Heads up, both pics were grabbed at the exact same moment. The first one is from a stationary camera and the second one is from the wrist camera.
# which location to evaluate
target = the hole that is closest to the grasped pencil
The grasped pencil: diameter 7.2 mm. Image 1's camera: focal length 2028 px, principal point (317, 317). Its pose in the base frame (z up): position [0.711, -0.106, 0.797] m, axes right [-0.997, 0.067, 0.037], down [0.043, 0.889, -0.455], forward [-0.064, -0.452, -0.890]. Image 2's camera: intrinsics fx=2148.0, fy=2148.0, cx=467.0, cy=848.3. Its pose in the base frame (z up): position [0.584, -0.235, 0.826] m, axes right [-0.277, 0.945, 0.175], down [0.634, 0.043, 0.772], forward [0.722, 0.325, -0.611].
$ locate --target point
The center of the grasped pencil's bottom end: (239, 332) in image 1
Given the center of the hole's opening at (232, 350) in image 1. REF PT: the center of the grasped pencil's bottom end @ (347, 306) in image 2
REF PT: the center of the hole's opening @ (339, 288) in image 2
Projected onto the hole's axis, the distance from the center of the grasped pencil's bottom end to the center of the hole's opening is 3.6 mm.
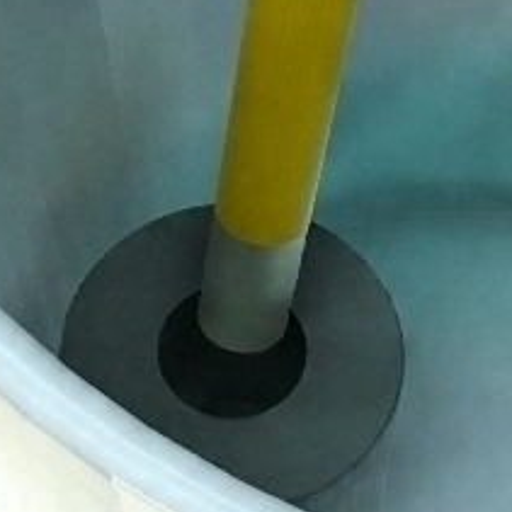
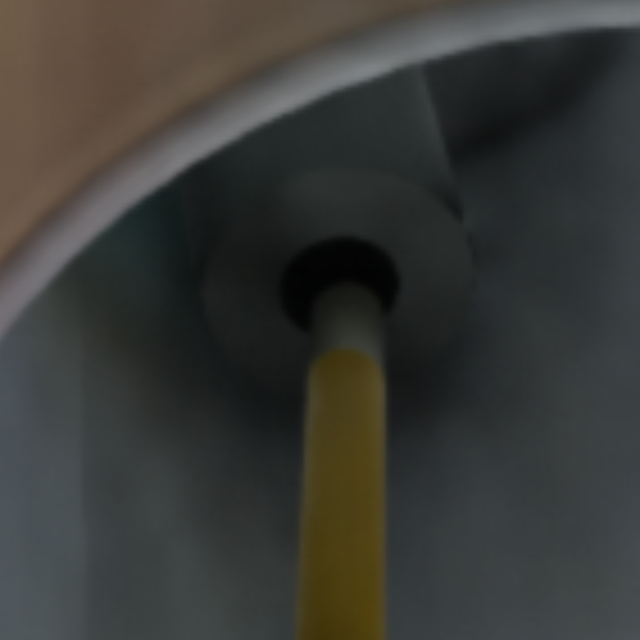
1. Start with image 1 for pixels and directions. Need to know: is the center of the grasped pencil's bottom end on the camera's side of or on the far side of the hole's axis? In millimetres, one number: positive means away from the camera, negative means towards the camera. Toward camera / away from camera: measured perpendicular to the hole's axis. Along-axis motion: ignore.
-0.2
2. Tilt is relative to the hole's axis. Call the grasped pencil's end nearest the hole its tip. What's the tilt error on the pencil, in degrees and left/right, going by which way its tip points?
6° left
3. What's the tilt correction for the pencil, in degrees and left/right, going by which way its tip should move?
6° right
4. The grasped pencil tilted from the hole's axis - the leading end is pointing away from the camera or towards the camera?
towards
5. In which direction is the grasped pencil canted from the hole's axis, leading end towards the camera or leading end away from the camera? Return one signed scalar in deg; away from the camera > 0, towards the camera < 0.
-11
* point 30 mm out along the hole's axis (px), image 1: (232, 156)
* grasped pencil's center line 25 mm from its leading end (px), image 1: (280, 115)
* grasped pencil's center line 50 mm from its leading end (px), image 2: (341, 598)
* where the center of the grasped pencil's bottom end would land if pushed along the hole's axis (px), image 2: (342, 284)
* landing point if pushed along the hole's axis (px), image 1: (239, 352)
